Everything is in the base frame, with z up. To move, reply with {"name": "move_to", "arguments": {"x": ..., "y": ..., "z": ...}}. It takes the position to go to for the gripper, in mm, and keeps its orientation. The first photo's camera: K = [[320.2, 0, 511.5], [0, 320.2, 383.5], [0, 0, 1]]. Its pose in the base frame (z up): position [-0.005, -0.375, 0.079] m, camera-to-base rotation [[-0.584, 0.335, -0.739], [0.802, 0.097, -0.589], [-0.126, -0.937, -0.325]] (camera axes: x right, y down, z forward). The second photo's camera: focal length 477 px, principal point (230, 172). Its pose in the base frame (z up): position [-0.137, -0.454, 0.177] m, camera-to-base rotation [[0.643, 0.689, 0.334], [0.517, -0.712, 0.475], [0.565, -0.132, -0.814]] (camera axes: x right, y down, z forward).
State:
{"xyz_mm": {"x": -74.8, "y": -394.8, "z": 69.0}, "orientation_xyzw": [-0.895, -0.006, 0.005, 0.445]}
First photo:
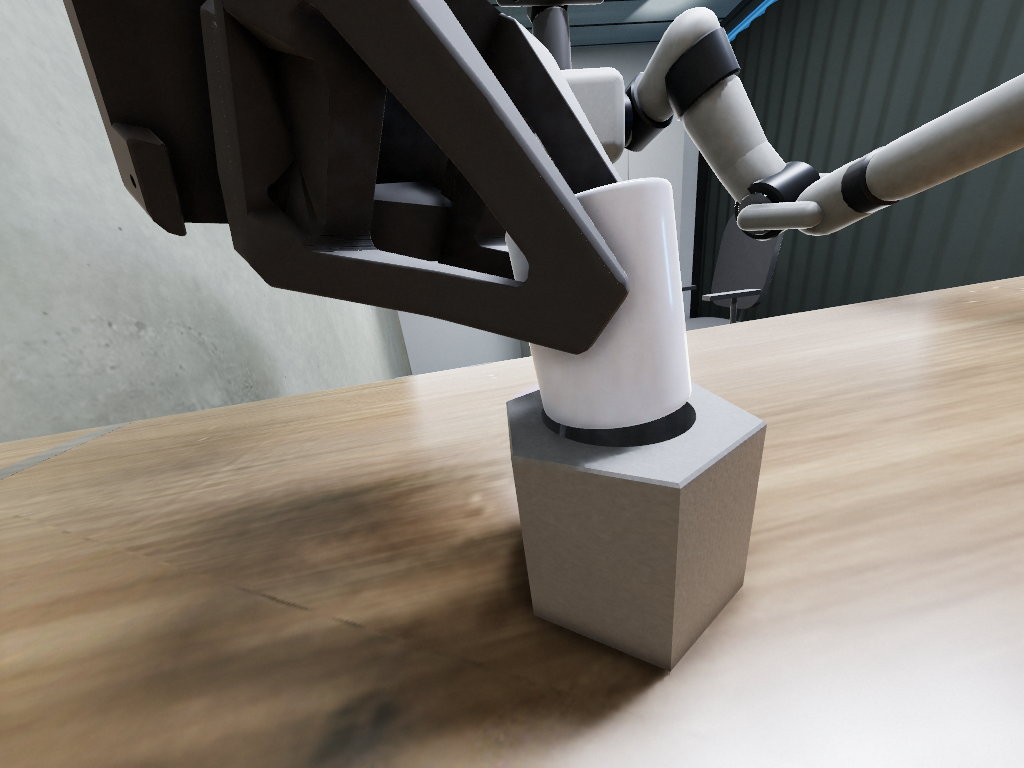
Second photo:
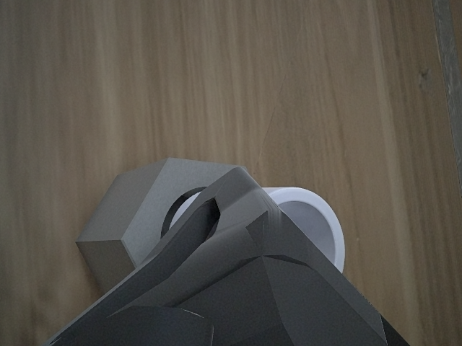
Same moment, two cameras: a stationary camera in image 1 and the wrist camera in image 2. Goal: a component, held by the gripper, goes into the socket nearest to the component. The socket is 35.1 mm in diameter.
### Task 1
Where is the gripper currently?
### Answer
{"x": -74.8, "y": -394.8, "z": 69.0}
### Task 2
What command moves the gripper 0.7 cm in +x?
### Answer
{"name": "move_to", "arguments": {"x": -67.8, "y": -394.8, "z": 69.0}}
